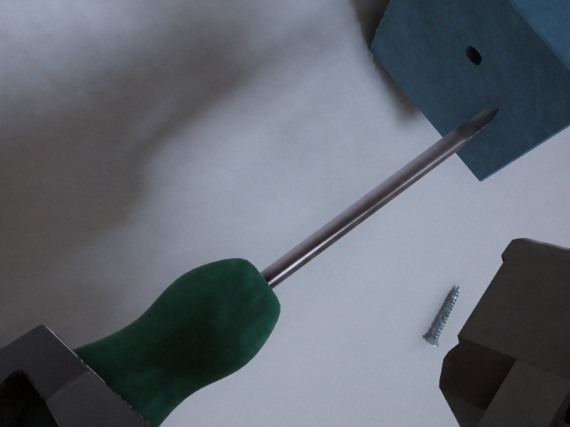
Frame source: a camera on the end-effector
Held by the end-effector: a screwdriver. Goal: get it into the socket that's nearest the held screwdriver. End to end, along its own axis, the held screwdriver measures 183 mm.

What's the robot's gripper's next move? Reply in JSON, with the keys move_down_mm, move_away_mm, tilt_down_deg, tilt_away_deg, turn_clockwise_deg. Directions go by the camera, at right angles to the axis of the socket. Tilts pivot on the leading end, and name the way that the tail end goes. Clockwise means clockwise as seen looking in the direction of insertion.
{"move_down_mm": -14.9, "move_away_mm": 2.1, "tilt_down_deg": 1, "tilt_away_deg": -2, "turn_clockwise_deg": 0}
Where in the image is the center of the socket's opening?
(473, 55)
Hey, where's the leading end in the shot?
(497, 108)
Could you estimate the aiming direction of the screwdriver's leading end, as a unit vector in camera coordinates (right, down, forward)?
[0.80, -0.58, 0.14]
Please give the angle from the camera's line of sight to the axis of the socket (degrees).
59
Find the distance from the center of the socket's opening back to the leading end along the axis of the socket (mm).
5.2
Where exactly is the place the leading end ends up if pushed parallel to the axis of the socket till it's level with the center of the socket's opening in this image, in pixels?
(512, 97)
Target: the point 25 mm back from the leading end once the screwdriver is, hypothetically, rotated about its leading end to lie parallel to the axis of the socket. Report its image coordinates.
(425, 165)
